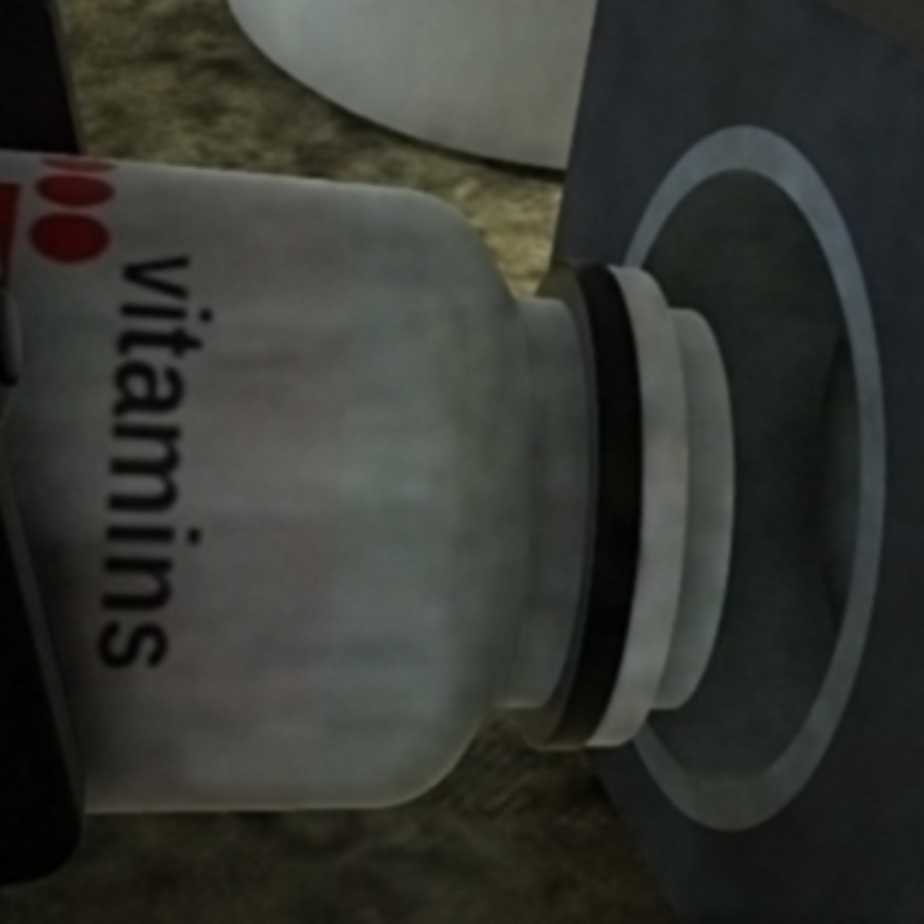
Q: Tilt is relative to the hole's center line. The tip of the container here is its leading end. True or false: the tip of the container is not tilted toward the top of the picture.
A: True
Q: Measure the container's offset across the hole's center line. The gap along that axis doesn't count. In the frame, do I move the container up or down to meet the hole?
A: up
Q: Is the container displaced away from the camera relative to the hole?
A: Yes
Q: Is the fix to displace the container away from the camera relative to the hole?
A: No
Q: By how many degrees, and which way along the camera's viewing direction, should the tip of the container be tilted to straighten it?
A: 8° away from the camera
